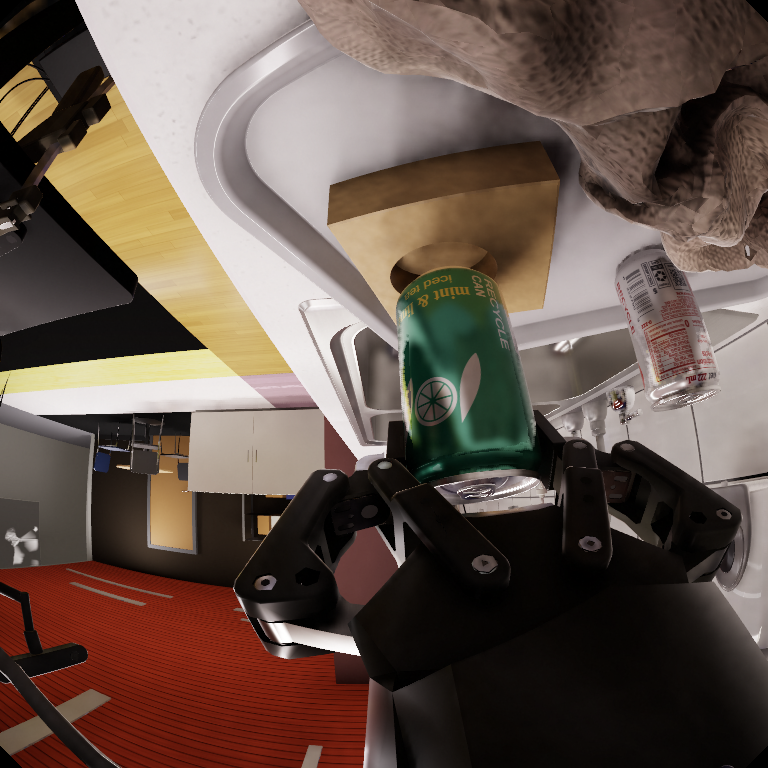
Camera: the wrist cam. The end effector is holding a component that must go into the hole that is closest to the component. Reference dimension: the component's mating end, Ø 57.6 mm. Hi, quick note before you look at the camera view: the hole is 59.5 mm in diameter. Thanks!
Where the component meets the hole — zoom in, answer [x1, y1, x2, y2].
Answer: [260, 170, 620, 530]
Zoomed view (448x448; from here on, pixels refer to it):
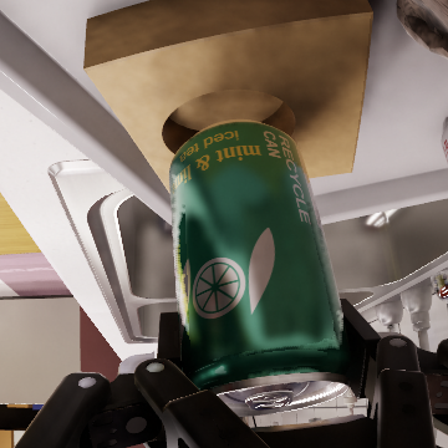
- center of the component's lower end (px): (233, 156)
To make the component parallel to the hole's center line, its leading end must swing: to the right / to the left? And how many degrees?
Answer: right, 2°
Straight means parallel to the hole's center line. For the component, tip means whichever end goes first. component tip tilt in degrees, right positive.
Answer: -2
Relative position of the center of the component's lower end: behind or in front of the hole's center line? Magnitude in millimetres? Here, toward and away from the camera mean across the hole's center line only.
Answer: behind, 2.9 mm
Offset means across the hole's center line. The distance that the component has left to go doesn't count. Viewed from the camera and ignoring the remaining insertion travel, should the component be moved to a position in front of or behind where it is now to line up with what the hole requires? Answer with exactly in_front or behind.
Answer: in_front
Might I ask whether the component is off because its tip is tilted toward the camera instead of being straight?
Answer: No
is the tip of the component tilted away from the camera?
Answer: yes
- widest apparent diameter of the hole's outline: 134 px
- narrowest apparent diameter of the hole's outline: 74 px
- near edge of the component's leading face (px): (227, 118)
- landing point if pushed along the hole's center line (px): (230, 135)
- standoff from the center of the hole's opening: 11.5 mm
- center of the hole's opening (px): (229, 131)
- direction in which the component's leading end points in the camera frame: [-0.03, -0.88, 0.48]
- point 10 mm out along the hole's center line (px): (231, 150)
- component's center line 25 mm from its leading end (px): (242, 202)
